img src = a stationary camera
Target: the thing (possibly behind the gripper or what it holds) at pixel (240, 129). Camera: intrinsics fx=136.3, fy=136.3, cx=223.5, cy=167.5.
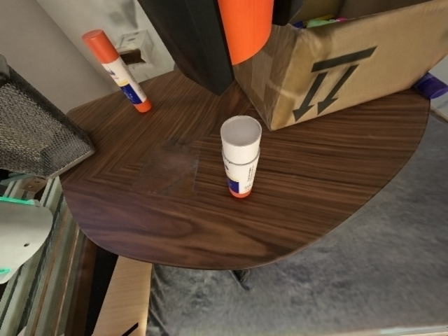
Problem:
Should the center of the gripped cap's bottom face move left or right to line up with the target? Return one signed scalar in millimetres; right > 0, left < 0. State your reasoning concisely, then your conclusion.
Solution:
Leading end at [228, 35], target at [240, 129]
Gap along the axis ≈ 40.4 mm
Pushed straight on, it lands at [233, 124]
Its miss has a component of 6.9 px left
Scale that way ≈ 1.71 px/mm
Offset = 6.9 / 1.71 = 4.0 mm
Answer: 4.0
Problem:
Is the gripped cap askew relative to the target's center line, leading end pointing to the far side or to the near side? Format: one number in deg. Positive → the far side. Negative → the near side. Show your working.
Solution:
If it were straight, the gripped cap would be seen about 72° from end-on
It's seen about 59° from end-on
Its top leans 72 - 59 = 13° to the near side, so its leading end points to the far side
Answer: 13
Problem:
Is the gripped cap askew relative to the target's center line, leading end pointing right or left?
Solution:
right
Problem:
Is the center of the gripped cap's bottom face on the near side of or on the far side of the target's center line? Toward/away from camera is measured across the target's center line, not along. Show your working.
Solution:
Leading end at [228, 35], target at [240, 129]
Gap along the axis ≈ 40.4 mm
Pushed straight on, it lands at [233, 124]
Its miss has a component of 5.5 px to the far side
Scale that way ≈ 1.28 px/mm
Offset = 5.5 / 1.28 = 4.3 mm
Answer: far side
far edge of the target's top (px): [240, 115]
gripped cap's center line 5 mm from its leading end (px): [226, 15]
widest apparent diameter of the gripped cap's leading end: 84 px
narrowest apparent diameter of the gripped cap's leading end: 55 px
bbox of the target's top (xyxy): [220, 115, 261, 146]
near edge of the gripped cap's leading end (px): [230, 66]
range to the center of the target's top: 8.2 cm
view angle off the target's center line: 43°
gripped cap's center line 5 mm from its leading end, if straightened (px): [227, 13]
